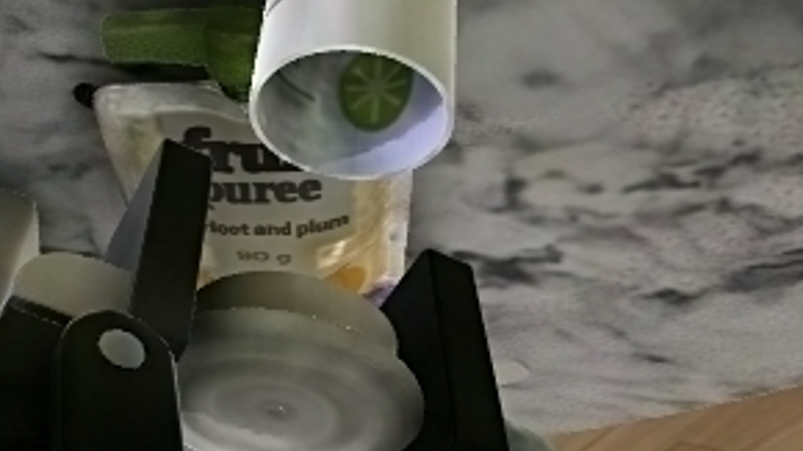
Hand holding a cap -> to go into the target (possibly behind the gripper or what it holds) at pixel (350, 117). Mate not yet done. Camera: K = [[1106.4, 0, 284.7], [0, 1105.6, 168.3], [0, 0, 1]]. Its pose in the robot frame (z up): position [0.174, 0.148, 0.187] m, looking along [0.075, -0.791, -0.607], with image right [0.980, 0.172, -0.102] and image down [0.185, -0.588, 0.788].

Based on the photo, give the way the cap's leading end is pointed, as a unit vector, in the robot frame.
[0.06, -0.05, -1.00]
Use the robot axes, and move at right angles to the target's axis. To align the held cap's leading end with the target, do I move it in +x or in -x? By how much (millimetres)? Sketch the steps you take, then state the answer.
Move right ≈ 5.3 mm, along [0.99, 0.14, 0.00]
Move away from the camera ≈ -2.0 mm, along [0.14, -0.99, 0.00]
x: 5.3 × 0.99 + -2.0 × 0.14 = 5.0 mm
Final answer: +x, 5.0 mm
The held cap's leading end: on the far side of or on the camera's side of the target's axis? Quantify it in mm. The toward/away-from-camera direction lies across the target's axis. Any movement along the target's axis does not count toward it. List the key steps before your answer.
Leading end at (289, 335), target at (350, 117)
Gap along the axis ≈ 35.5 mm
Pushed straight in, it lands at (313, 122)
Its miss has a component of 9.0 px away from the camera
Scale that way ≈ 4.44 px/mm
Offset = 9.0 / 4.44 = 2.0 mm
Final answer: far side, 2.0 mm
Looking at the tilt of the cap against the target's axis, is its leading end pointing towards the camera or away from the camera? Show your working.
Leading end at (289, 335)
10 mm back along its center line: (277, 405)
If it were straight, that would be at (281, 408)
The difference has a component of 2.2 px towards the camera
At about 3.61 px/mm, that's 2.2 / 3.61 = 0.6 mm
Its tail end leans asin(0.6 / 10) = 3° that way, so its leading end points away from the camera
Final answer: away
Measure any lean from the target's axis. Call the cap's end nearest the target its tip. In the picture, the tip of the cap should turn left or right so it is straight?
left
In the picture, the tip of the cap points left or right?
right
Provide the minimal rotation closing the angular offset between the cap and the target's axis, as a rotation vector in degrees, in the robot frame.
[3, 3, 0]
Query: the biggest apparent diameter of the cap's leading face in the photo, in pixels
216 px
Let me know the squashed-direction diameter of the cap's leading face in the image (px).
117 px
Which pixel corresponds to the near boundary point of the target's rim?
(358, 49)
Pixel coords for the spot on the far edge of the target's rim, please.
(343, 175)
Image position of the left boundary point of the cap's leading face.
(183, 320)
